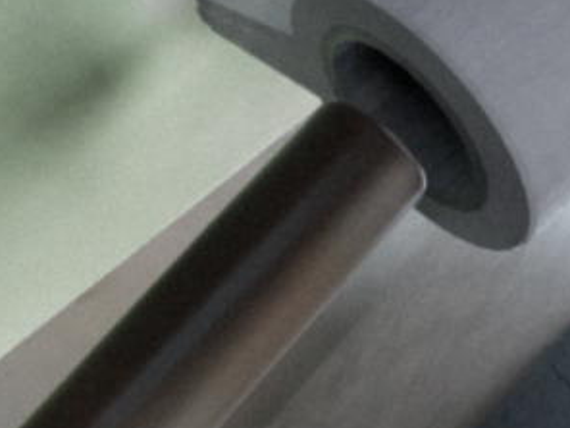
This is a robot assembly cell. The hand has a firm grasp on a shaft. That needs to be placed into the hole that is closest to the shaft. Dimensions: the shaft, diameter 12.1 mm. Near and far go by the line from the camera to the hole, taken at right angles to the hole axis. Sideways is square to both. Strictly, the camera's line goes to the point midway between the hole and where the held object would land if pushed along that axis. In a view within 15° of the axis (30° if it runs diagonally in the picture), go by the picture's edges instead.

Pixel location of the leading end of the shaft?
[378, 141]
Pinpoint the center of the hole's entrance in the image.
[399, 119]
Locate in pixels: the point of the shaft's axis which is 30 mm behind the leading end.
[149, 393]
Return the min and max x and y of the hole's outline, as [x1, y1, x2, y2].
[333, 40, 473, 196]
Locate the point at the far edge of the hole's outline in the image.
[373, 140]
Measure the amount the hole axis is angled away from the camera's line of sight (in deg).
68°
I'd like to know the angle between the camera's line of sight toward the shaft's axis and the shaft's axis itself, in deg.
74°
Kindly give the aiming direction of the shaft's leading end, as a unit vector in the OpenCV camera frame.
[0.69, -0.69, 0.22]
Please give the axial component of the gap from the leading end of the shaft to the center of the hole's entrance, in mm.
3.0 mm
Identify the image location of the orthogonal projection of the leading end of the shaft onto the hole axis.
[375, 138]
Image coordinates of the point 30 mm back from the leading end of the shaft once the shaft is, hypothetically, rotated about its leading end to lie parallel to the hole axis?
[117, 355]
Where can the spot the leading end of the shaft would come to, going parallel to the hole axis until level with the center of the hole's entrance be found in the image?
[402, 121]
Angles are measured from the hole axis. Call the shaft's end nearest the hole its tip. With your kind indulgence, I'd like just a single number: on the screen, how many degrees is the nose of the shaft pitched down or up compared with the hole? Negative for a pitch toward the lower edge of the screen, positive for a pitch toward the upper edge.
+8°
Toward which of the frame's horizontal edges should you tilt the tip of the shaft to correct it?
Toward the bottom edge
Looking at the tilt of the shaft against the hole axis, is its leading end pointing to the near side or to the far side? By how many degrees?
Near side, 5°
